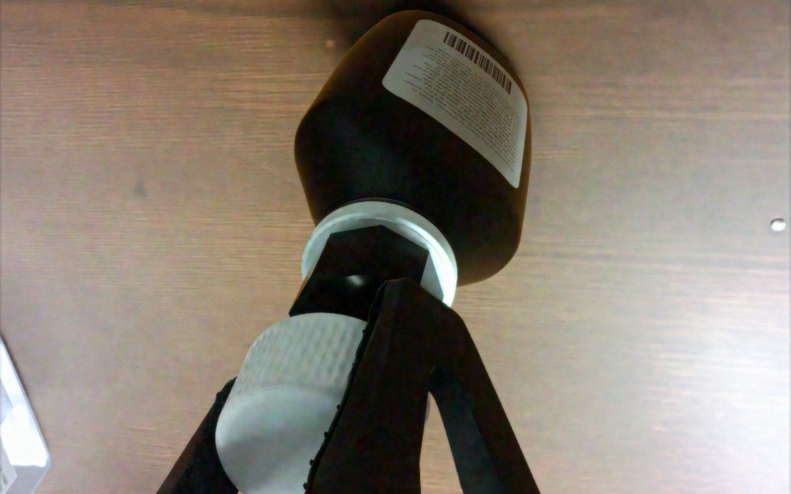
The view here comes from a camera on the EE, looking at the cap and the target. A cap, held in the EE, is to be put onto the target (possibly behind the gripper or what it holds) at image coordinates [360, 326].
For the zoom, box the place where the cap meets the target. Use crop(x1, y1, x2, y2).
crop(220, 184, 530, 494)
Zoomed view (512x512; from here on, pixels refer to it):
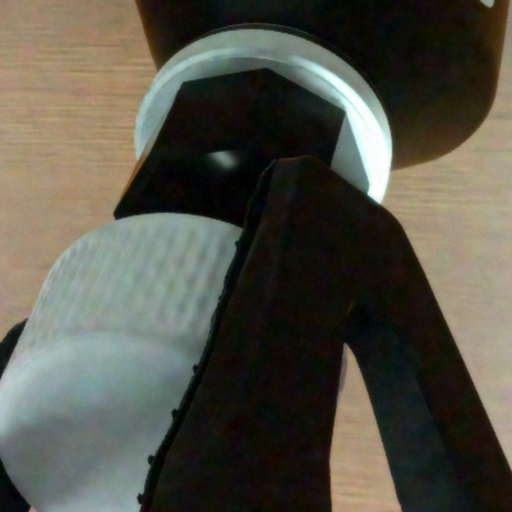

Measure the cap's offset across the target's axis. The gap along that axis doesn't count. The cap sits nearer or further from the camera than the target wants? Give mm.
Further, 2.8 mm.

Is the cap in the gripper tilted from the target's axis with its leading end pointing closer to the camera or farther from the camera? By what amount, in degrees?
1° farther

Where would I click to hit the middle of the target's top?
(231, 236)

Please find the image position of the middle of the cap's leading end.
(192, 340)

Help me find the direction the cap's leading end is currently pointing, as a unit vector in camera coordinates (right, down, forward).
[0.17, -0.52, 0.84]

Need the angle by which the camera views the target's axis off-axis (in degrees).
40

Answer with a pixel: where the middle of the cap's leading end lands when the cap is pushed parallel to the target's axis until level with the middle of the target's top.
(222, 254)
